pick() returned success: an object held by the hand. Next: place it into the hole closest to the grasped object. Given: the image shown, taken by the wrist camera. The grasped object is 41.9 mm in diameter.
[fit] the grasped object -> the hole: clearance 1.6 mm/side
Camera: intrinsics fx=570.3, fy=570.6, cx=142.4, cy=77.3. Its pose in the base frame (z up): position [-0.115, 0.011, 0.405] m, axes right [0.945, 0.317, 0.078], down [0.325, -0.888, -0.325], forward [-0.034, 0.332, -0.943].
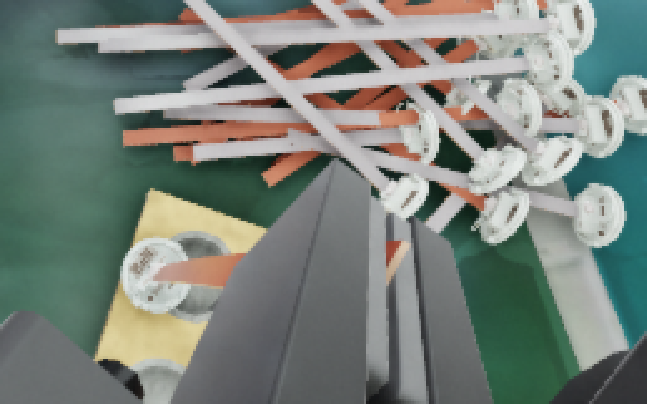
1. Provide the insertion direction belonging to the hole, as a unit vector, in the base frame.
[0.00, 0.00, -1.00]
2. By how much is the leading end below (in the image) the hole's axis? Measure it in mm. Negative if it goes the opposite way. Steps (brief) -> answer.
Leading end at (156, 274), hole at (195, 275)
Gap along the axis ≈ 8.0 mm
Pushed straight in, it lands at (155, 274)
Its miss has a component of 1.3 px toward the top of the picture
Scale that way ≈ 1.71 px/mm
Offset = 1.3 / 1.71 = 0.8 mm
Answer: -0.8
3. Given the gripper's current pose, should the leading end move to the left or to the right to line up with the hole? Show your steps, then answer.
Leading end at (156, 274), hole at (195, 275)
Gap along the axis ≈ 8.0 mm
Pushed straight in, it lands at (155, 274)
Its miss has a component of 40.0 px to the left
Scale that way ≈ 1.6 px/mm
Offset = 40.0 / 1.6 = 25.0 mm
Answer: Right
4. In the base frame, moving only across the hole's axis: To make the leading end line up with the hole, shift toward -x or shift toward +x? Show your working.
Move to the right ≈ 25.0 mm, along [0.95, 0.32, 0.00]
Move toward the bottom of the picture ≈ 0.8 mm, along [0.32, -0.95, 0.00]
x: 25.0 × 0.95 + 0.8 × 0.32 = 24.0 mm
Answer: +x
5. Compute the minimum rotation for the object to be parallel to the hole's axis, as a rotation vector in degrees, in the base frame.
[-1, 1, 0]
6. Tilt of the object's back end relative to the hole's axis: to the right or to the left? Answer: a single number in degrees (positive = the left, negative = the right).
1
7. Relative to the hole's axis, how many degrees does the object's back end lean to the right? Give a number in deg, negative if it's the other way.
-1
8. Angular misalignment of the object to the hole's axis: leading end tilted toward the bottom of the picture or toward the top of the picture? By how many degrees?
0°
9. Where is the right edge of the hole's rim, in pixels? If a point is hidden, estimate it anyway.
(231, 275)
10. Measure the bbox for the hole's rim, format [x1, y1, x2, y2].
[158, 237, 231, 315]
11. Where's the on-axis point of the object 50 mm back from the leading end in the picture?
(164, 274)
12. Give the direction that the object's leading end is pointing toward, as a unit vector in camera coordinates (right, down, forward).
[-0.06, 0.32, 0.95]
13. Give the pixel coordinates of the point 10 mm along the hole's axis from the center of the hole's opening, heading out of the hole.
(197, 275)
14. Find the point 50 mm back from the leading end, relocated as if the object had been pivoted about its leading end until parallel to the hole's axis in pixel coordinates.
(165, 274)
